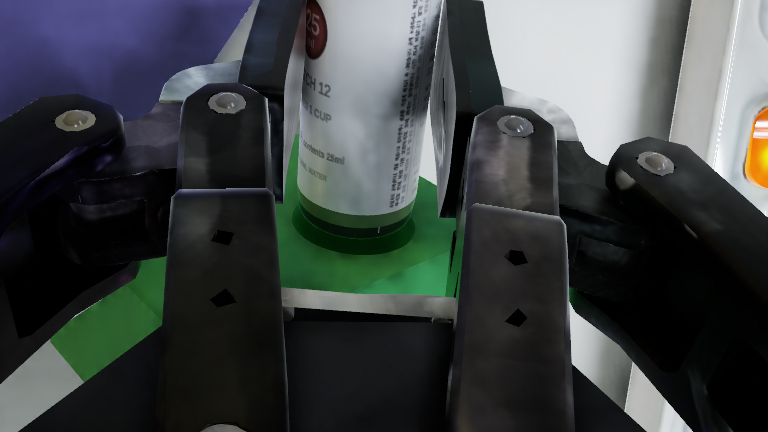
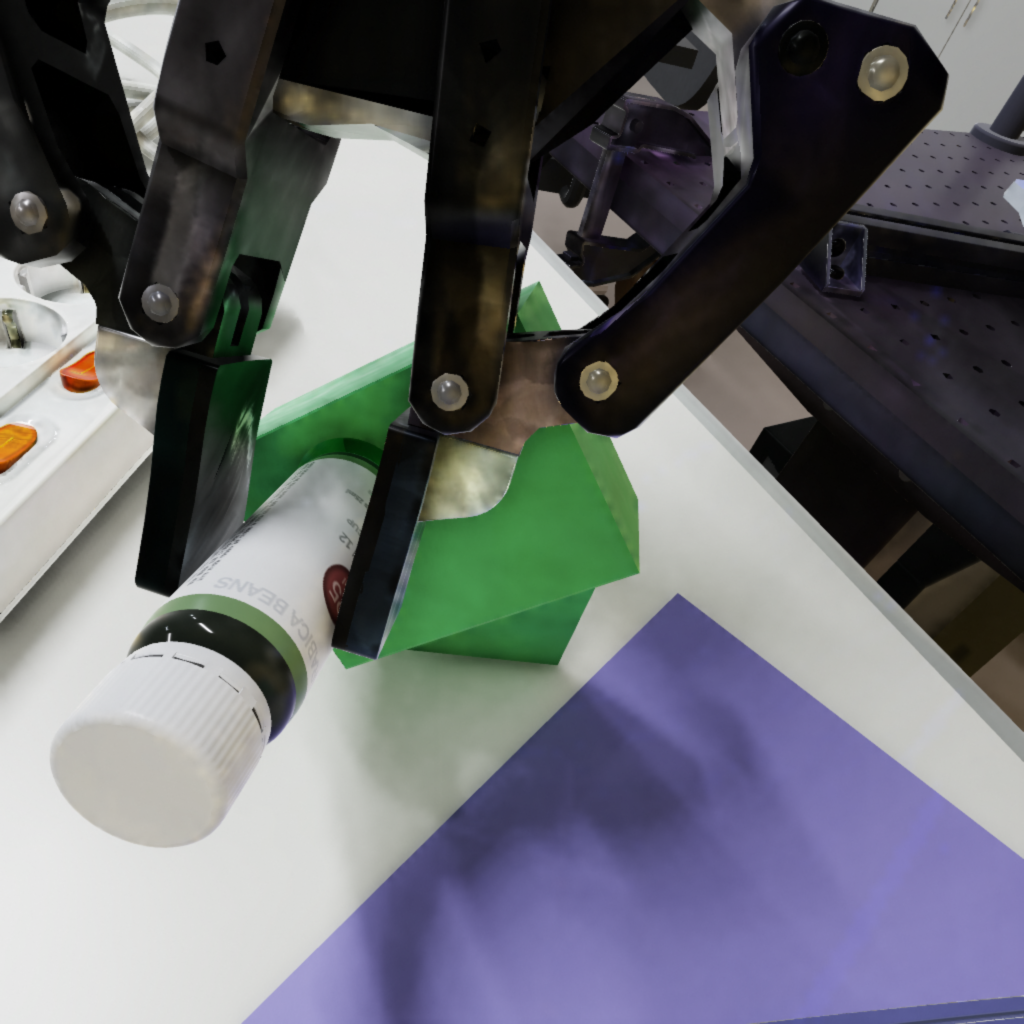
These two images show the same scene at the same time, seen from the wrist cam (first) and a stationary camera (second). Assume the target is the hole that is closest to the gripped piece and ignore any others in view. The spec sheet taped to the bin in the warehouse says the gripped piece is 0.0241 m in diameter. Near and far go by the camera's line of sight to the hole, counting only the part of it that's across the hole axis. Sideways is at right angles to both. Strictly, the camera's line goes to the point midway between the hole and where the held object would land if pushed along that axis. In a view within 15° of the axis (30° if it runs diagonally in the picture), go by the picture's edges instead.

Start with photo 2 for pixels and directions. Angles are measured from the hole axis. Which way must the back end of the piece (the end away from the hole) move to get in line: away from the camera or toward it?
Away from the camera
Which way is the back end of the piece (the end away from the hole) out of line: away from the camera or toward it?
Toward it
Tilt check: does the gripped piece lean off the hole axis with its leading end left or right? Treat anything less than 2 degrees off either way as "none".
none
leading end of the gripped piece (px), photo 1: (354, 213)
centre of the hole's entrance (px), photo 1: (353, 221)
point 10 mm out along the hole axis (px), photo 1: (359, 178)
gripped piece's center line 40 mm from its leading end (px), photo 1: (371, 25)
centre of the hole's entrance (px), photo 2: (353, 494)
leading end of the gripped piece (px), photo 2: (350, 499)
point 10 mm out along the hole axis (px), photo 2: (336, 515)
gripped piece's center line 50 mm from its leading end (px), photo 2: (245, 638)
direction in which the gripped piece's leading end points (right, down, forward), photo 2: [0.11, -0.43, 0.90]
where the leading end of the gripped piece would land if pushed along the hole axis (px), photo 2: (352, 496)
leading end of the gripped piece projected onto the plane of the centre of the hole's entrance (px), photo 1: (353, 220)
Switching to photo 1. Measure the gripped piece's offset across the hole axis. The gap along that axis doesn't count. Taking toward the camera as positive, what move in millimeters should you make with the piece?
0.6 mm
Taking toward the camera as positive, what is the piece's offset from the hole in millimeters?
-0.6 mm
